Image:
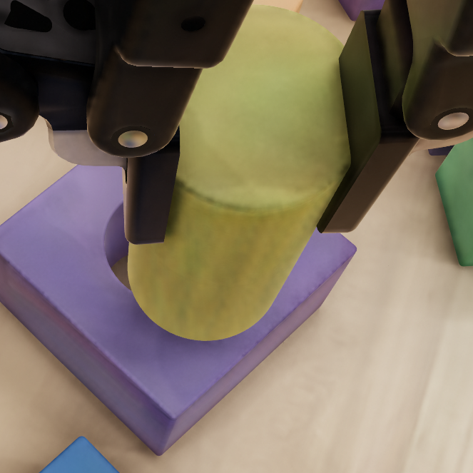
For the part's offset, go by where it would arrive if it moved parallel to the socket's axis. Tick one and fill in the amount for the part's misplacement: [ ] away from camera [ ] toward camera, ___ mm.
Toward camera, 19 mm

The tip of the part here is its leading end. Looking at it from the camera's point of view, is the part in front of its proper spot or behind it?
front

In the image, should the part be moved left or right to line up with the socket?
Left

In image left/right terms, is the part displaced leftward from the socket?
No

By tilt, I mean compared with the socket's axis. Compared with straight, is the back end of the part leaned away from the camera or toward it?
Toward the camera

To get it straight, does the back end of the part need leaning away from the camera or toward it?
Away from the camera
